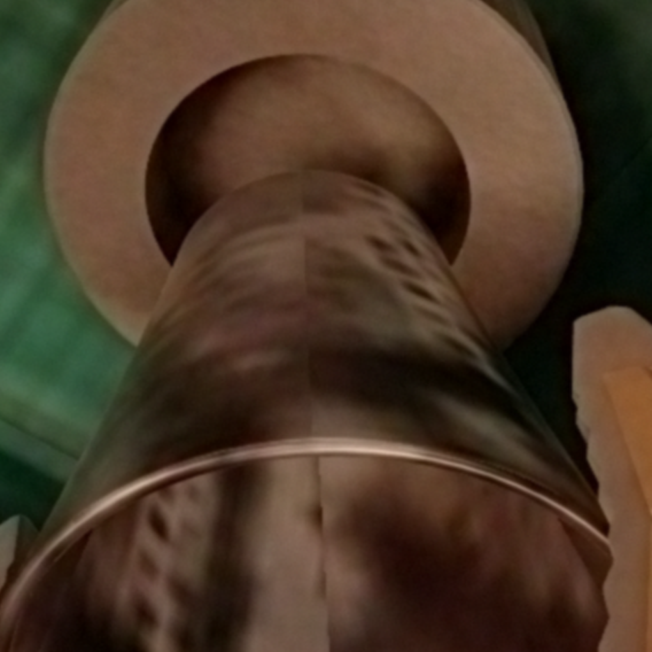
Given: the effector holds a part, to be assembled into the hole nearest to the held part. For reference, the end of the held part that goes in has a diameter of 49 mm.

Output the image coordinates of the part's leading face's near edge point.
(322, 166)
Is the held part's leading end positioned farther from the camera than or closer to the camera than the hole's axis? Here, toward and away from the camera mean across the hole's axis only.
farther
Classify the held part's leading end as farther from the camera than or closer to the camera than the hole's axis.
farther
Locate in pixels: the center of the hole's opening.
(304, 203)
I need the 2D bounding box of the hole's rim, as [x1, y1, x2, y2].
[144, 54, 469, 334]
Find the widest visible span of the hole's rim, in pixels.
326 px
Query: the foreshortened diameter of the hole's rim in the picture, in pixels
279 px
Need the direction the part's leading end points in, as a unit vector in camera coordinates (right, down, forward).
[0.03, -0.41, 0.91]
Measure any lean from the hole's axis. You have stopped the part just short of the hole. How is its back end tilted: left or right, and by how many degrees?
Right, 5°
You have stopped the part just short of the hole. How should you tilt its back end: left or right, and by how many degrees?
Left, 5°
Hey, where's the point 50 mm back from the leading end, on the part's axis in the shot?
(319, 508)
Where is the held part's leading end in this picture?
(308, 280)
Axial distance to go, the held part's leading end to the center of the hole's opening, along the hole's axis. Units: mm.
3.9 mm
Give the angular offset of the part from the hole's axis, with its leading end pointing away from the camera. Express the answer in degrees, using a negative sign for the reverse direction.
+1
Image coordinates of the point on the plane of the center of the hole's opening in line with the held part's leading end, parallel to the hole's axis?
(309, 267)
